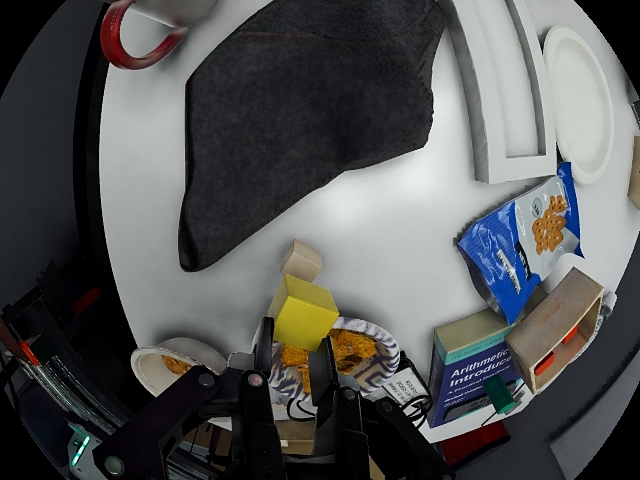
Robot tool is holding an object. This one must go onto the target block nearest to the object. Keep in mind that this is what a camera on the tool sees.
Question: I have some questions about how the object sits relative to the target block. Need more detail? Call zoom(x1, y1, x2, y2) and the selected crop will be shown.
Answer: zoom(230, 230, 350, 350)
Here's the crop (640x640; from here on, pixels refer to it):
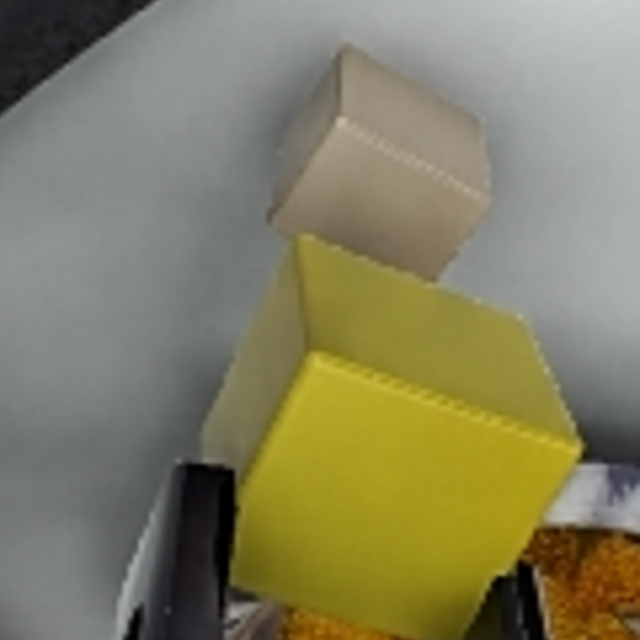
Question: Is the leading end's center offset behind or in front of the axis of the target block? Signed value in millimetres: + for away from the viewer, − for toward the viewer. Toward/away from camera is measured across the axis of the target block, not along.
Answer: -2
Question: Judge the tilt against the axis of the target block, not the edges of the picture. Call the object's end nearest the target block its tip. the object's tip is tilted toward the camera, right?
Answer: no
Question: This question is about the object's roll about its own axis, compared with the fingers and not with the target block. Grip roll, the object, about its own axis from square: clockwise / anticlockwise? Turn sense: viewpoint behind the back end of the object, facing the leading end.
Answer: clockwise
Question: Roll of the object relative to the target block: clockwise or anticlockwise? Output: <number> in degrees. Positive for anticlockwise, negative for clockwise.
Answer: 6
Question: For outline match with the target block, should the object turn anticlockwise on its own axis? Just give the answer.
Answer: no
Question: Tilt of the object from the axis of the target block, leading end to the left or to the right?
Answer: left
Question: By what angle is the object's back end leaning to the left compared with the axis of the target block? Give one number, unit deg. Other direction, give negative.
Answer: -6
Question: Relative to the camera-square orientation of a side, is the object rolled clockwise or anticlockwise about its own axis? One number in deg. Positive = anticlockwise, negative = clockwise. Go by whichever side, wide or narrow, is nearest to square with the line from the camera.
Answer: -30
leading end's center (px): (362,376)
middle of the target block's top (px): (378,217)
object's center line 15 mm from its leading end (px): (370,444)
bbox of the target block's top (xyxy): [262, 115, 496, 310]
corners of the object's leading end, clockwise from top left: (294,227), (528,317), (423,507), (199,430)
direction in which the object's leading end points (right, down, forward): [-0.14, -0.26, 0.95]
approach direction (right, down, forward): [-0.02, -0.38, 0.93]
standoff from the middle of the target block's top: 42 mm
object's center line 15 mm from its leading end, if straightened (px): (354,458)
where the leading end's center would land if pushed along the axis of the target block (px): (379,204)
